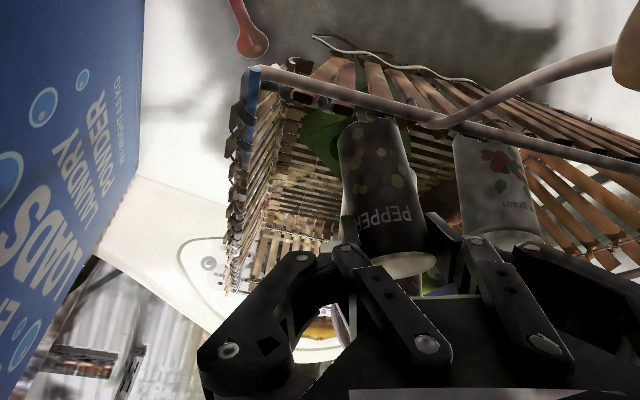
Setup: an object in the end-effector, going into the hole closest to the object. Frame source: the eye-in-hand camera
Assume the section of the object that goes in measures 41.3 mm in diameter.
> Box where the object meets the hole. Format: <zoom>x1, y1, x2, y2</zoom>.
<zoom>190, 0, 500, 310</zoom>
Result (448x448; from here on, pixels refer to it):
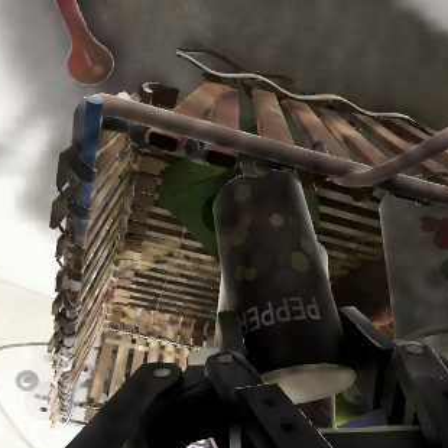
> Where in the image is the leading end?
(256, 199)
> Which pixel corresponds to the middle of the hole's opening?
(241, 215)
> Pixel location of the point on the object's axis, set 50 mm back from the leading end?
(277, 293)
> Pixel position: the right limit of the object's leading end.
(300, 194)
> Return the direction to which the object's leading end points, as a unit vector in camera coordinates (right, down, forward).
[-0.09, -0.86, 0.50]
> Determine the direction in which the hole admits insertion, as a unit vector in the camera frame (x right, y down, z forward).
[0.12, -0.84, 0.52]
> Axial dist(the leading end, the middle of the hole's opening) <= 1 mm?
no
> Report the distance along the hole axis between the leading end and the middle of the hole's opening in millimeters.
9.1 mm
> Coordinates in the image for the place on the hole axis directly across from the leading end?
(240, 229)
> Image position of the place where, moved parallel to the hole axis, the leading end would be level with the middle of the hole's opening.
(257, 185)
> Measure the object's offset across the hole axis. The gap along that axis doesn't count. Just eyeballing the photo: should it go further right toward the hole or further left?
It should go further left.
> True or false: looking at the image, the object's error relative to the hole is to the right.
True
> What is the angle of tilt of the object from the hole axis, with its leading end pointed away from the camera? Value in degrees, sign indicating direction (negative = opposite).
-2.5
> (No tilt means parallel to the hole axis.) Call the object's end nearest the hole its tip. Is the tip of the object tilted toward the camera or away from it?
toward
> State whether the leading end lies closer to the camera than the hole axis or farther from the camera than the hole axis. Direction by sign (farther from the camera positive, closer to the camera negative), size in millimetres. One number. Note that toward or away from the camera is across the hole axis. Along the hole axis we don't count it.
-21.7
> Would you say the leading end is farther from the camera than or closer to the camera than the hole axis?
closer
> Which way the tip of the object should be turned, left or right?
It should be turned to the right.
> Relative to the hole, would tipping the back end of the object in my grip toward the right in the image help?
No
